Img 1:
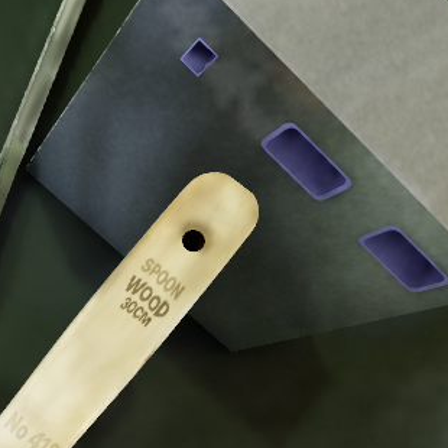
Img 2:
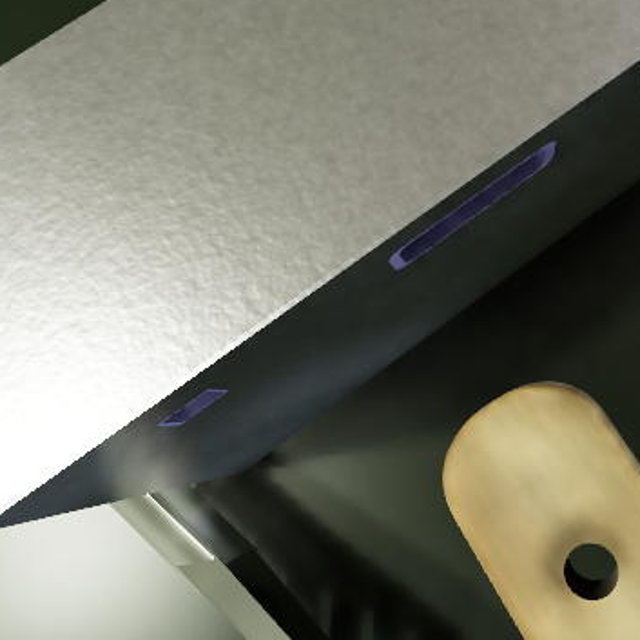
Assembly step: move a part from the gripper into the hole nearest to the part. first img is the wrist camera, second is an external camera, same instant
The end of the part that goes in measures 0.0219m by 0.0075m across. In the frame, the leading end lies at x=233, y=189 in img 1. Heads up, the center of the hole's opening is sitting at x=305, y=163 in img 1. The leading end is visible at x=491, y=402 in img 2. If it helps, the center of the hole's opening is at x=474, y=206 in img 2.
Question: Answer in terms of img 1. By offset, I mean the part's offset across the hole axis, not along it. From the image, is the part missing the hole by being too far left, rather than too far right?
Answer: Yes

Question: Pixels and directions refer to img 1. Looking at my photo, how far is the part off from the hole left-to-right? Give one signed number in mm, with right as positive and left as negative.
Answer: -11.6 mm

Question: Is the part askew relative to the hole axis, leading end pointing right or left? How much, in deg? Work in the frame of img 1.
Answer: Right, 3°

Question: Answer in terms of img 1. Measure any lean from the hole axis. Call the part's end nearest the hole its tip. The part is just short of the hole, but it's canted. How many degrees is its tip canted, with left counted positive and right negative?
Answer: -3°

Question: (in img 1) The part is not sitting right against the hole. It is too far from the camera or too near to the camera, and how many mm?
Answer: Too near to the camera, by 5.7 mm.

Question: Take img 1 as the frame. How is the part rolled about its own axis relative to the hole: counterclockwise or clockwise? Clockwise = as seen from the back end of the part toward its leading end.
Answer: Counterclockwise

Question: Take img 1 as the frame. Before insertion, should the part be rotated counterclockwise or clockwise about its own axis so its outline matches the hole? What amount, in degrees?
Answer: Clockwise, 10°

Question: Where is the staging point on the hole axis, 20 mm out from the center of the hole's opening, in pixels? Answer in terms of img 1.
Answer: x=266, y=217

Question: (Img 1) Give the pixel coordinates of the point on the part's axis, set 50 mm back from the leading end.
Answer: x=121, y=326

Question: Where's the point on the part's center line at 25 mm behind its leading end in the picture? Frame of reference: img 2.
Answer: x=609, y=586

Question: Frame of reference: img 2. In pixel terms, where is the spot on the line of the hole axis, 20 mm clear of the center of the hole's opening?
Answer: x=568, y=330

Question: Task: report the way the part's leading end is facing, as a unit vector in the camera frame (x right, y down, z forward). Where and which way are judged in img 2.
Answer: [-0.55, -0.81, 0.19]

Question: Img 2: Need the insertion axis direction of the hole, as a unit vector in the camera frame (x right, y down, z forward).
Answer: [-0.60, -0.78, 0.20]

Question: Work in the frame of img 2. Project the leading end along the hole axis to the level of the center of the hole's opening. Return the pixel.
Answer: x=392, y=264

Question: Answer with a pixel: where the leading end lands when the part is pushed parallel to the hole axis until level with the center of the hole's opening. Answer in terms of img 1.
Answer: x=275, y=130

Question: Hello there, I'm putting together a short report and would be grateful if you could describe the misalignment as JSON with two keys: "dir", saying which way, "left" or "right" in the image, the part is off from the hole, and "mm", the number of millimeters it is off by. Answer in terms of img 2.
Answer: {"dir": "left", "mm": 12.9}

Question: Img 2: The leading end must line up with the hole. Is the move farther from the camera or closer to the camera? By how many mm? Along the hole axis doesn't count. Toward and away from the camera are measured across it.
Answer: Farther, 1.2 mm

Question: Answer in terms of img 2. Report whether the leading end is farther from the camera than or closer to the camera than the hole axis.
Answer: Closer
